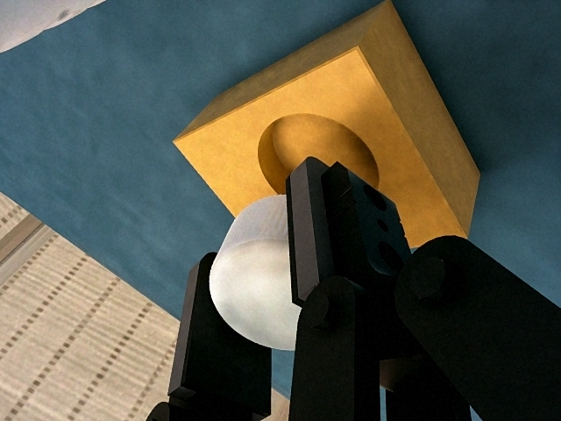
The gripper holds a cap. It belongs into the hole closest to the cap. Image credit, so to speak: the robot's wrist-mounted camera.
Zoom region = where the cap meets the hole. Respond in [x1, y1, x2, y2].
[170, 50, 480, 360]
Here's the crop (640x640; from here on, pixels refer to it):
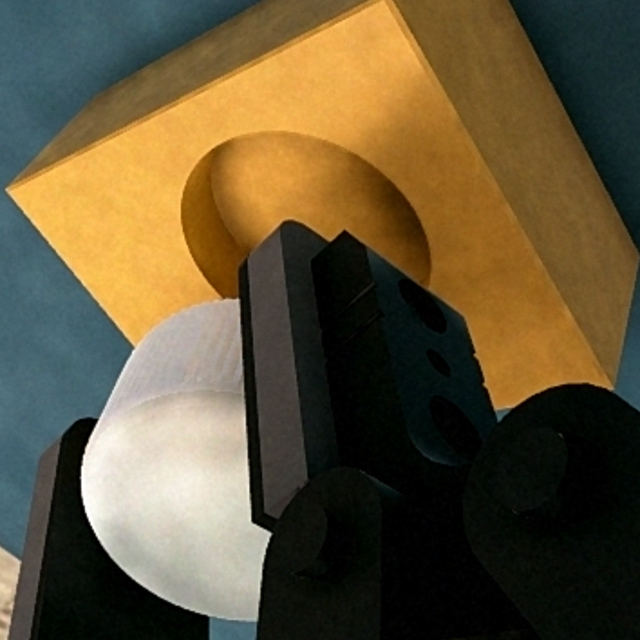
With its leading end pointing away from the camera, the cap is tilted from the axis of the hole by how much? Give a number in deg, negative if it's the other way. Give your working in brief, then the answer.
If it were straight, the cap would be seen about 53° from end-on
It's seen about 37° from end-on
Its back end leans 53 - 37 = 16° closer to the camera, so its leading end points farther from the camera
=> 16
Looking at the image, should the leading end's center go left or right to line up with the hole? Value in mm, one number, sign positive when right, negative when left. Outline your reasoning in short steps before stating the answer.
Leading end at [253, 417], hole at [300, 247]
Gap along the axis ≈ 30.2 mm
Pushed straight in, it lands at [334, 264]
Its miss has a component of 37.4 px right
Scale that way ≈ 7.17 px/mm
Offset = 37.4 / 7.17 = 5.2 mm
=> -5.2
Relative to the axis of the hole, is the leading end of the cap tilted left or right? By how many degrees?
6° left
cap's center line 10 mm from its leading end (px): [238, 469]
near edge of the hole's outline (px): [351, 151]
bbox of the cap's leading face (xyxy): [121, 296, 392, 523]
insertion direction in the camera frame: [0.39, -0.65, 0.65]
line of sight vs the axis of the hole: 43°
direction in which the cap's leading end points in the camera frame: [0.19, -0.50, 0.84]
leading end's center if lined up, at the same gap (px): [214, 397]
